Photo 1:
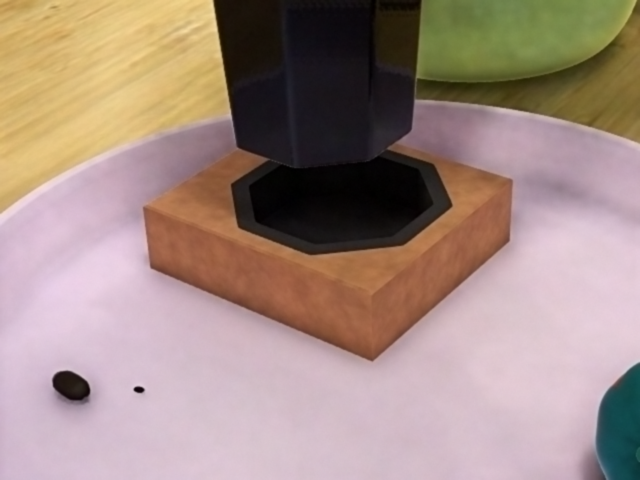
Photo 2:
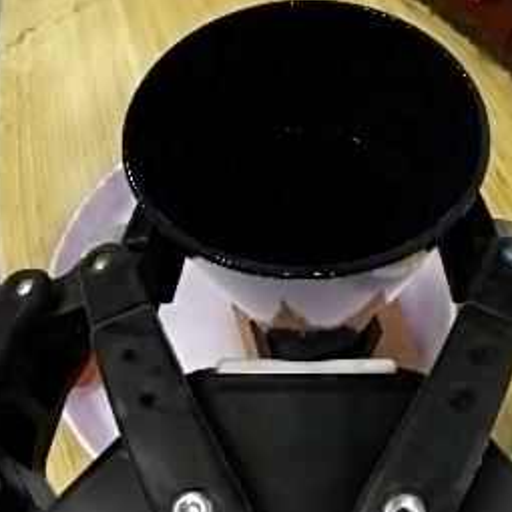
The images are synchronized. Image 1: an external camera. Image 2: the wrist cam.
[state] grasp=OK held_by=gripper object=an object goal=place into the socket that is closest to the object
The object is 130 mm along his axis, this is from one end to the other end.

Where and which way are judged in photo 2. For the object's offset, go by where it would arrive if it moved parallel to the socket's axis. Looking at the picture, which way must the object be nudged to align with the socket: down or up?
Down
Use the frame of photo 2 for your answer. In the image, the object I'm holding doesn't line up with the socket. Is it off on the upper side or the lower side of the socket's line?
upper
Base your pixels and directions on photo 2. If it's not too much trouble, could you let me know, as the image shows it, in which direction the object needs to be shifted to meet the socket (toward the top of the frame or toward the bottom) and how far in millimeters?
Toward the bottom of the frame, 7 mm
